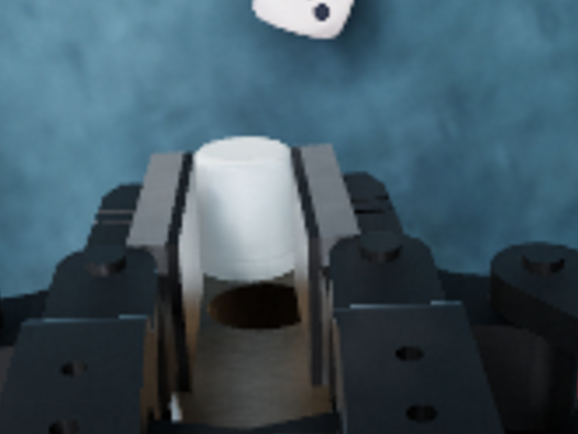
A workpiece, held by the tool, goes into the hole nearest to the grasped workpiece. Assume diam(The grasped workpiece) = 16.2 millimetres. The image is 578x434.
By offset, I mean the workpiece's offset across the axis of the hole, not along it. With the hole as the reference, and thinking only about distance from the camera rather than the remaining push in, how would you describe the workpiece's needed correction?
Further from the camera
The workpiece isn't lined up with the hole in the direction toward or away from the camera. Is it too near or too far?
Too near
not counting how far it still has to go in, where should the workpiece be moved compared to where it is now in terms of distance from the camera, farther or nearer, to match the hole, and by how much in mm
farther, 2.2 mm
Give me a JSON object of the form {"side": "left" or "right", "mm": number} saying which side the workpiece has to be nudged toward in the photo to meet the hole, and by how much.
{"side": "right", "mm": 1.9}
